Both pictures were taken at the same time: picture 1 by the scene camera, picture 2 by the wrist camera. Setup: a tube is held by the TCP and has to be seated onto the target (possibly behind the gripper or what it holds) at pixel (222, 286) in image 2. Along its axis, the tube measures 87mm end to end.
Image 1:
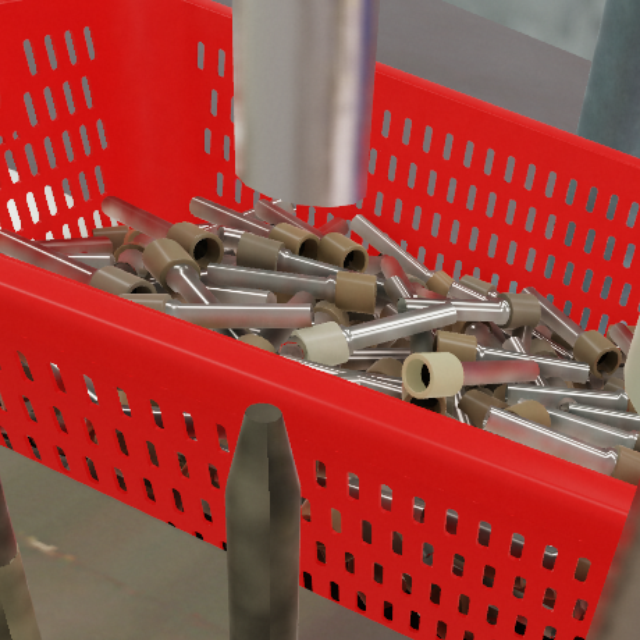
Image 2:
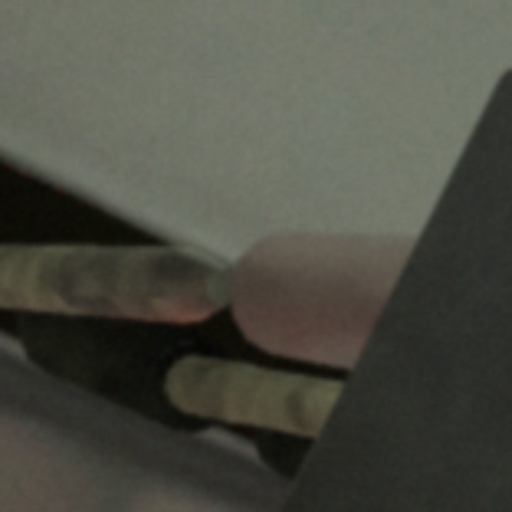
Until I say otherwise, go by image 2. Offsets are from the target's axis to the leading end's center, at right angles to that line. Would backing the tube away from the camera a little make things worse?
No
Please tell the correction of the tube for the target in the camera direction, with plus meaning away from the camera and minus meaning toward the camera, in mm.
+4 mm
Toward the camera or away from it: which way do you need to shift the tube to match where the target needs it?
Away
